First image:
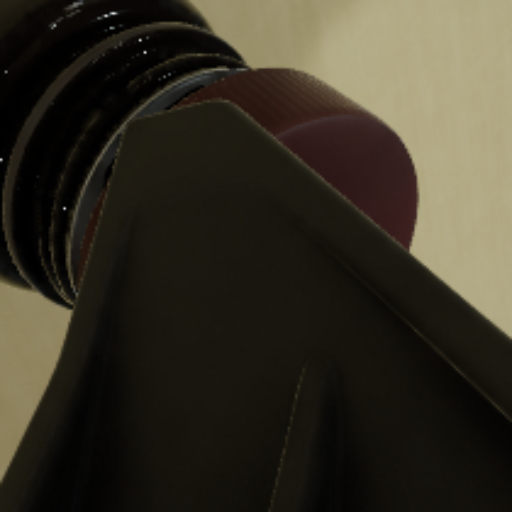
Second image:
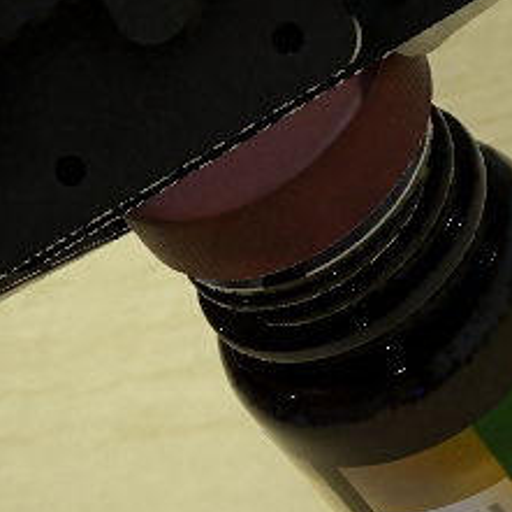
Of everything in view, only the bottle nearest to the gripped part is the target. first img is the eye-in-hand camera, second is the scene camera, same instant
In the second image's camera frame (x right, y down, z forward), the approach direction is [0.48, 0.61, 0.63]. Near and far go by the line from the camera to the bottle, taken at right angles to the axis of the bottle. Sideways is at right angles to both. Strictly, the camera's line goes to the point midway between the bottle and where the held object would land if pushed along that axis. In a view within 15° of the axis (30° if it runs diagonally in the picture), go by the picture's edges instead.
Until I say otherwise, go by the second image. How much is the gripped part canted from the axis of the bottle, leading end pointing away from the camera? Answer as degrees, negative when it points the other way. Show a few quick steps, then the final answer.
If it were straight, the gripped part would be seen about 53° from end-on
It's seen about 49° from end-on
Its back end leans 53 - 49 = 4° closer to the camera, so its leading end points farther from the camera
So: 4
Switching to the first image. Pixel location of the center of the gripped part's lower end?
(226, 226)
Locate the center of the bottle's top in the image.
(198, 211)
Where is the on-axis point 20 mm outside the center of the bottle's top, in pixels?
(317, 292)
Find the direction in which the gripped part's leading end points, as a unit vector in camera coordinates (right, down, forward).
[-0.55, -0.41, 0.73]
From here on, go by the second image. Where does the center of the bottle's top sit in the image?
(293, 167)
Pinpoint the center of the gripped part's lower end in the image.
(279, 139)
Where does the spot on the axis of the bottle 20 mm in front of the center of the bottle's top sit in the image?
(210, 57)
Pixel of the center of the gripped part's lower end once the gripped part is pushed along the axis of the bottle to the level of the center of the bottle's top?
(296, 162)
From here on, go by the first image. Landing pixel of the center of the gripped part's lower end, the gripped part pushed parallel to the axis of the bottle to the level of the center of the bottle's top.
(203, 210)
